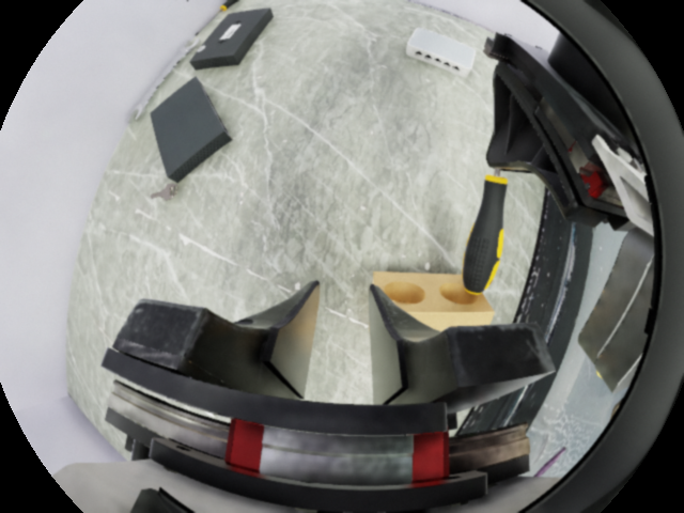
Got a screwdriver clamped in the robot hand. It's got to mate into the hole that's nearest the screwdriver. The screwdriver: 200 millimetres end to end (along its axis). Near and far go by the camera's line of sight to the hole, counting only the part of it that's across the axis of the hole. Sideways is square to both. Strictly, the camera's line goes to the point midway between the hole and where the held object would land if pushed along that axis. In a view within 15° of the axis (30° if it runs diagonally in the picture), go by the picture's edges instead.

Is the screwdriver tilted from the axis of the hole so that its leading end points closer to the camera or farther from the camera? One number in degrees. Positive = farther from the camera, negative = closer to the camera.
-1
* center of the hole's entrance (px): (458, 293)
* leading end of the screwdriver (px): (473, 290)
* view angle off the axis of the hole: 59°
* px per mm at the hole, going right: 1.1
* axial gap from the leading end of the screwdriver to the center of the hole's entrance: 3 mm
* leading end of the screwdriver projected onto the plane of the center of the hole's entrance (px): (472, 293)
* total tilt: 2°
